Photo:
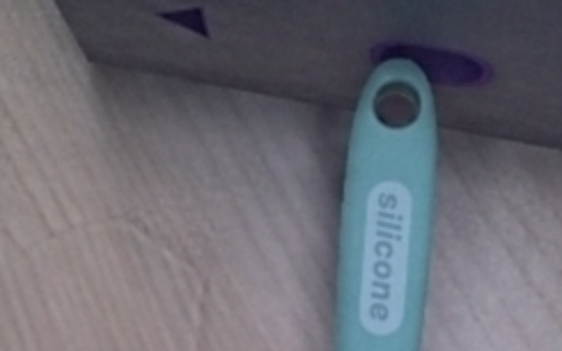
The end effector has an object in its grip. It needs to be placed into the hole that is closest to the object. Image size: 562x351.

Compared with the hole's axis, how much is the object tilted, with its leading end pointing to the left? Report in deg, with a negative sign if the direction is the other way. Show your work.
Leading end at (399, 61)
30 mm back along its center line: (385, 248)
If it were straight, that would be at (361, 241)
The difference has a component of 25.1 px to the right
At about 6.19 px/mm, that's 25.1 / 6.19 = 4.1 mm
Its tail end leans asin(4.1 / 30) = 8° that way, so its leading end points to the left
Answer: +8
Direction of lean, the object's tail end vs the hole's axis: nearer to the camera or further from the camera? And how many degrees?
4 deg further
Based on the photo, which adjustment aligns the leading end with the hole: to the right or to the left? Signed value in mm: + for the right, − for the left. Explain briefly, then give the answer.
Leading end at (399, 61), hole at (431, 64)
Gap along the axis ≈ 0.4 mm
Pushed straight in, it lands at (400, 58)
Its miss has a component of 31.6 px to the left
Scale that way ≈ 6.21 px/mm
Offset = 31.6 / 6.21 = 5.1 mm
Answer: +5.1
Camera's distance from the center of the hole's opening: 15.7 cm
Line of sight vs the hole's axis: 63 deg
